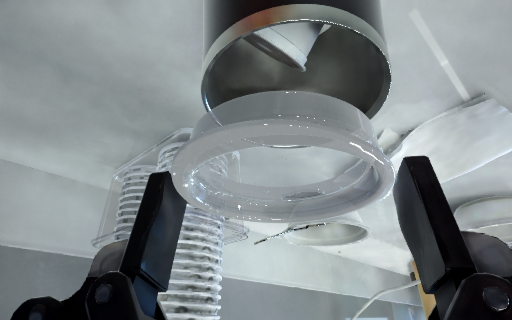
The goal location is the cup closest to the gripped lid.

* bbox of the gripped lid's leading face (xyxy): [189, 89, 375, 187]
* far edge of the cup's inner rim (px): [293, 147]
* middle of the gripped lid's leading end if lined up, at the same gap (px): [295, 147]
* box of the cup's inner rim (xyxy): [205, 23, 386, 146]
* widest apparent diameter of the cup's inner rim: 181 px
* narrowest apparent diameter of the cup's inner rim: 122 px

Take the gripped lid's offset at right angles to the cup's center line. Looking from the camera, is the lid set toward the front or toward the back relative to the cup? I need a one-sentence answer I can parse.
It is set toward the back.
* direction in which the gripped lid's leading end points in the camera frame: [0.02, -0.88, 0.48]
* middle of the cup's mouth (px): [293, 100]
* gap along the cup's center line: 23 mm
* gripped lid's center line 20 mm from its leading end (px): [283, 198]
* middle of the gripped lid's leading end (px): [281, 151]
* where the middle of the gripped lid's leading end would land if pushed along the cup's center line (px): [280, 105]
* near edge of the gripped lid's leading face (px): [276, 89]
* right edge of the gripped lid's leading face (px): [375, 147]
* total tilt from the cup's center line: 0°
